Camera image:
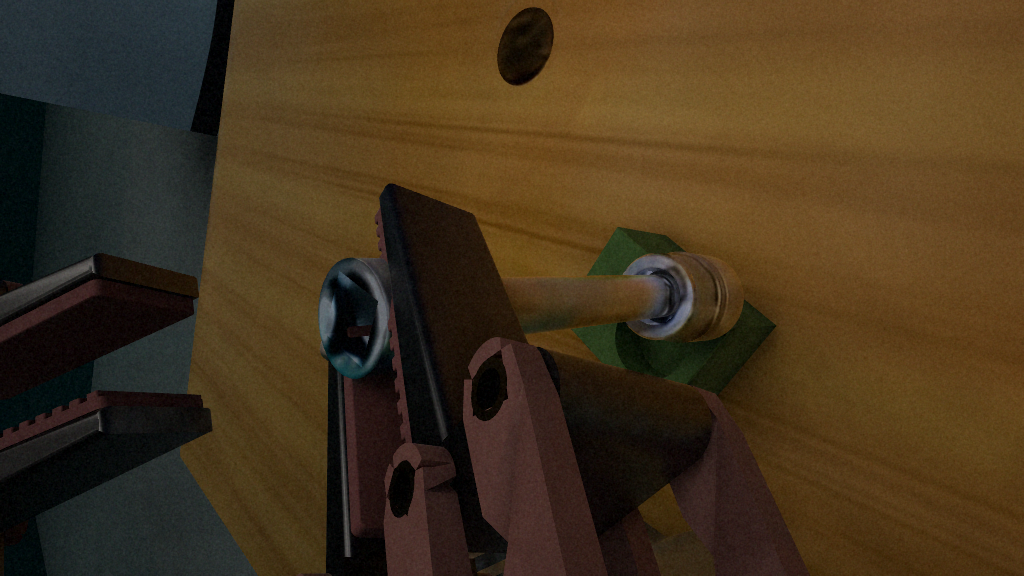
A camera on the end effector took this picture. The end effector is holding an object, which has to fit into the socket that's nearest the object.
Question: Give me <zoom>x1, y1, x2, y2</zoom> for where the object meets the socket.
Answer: <zoom>450, 50, 950, 550</zoom>
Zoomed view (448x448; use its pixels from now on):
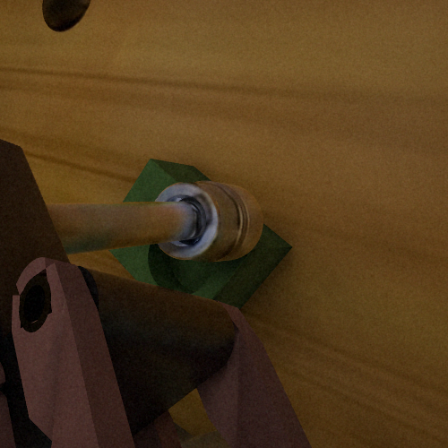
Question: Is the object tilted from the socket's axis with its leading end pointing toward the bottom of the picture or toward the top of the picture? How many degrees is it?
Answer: 0°
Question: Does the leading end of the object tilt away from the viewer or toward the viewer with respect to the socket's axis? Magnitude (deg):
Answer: 3° away
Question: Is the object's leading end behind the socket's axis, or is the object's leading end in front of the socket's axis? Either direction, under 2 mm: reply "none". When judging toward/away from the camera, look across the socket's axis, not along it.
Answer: In front
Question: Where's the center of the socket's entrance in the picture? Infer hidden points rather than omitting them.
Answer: [178, 259]
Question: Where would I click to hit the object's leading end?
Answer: [225, 222]
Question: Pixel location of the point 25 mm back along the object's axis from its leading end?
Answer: [196, 221]
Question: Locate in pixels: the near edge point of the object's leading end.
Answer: [264, 220]
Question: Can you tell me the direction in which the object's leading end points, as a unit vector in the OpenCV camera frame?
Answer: [0.67, 0.03, 0.75]
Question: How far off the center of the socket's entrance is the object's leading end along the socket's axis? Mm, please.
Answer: 3.8 mm
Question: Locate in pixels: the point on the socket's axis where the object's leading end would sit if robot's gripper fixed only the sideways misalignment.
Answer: [173, 259]
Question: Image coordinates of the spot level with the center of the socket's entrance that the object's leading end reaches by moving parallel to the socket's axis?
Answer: [230, 222]
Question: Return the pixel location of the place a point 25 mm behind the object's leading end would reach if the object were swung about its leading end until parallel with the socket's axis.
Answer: [193, 220]
